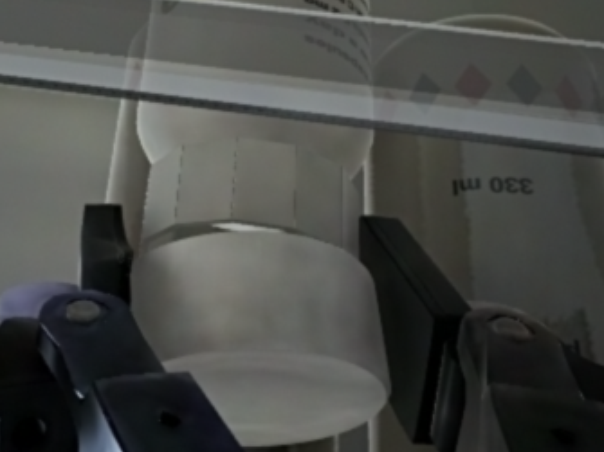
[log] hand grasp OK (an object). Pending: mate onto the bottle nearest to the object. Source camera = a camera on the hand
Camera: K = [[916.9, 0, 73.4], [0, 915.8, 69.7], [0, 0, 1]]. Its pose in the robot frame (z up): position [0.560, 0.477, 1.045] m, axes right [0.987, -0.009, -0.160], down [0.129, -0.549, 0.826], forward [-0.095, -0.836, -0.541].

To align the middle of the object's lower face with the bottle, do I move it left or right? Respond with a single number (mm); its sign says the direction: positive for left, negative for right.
0

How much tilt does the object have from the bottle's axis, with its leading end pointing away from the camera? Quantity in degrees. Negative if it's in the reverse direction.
6

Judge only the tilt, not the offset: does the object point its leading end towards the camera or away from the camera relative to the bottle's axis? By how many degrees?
away, 6 degrees

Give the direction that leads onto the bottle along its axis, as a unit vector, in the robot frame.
[0.00, 0.00, -1.00]

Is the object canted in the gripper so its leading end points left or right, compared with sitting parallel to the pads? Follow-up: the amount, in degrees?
right, 1 degree

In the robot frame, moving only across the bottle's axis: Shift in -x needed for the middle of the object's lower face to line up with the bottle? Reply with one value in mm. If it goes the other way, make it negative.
0

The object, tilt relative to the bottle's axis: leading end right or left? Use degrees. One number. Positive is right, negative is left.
-8

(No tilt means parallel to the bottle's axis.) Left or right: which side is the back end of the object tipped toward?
Right

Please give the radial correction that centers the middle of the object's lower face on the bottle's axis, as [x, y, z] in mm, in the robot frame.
[0.4, -0.1, 0.0]
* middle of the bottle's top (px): (244, 268)
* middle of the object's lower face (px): (240, 295)
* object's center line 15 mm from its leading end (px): (247, 380)
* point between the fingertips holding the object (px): (230, 258)
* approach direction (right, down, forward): [0.16, -0.83, 0.54]
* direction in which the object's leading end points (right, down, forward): [0.04, -0.76, 0.65]
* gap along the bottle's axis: 5 mm
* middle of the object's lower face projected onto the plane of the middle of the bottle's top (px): (242, 267)
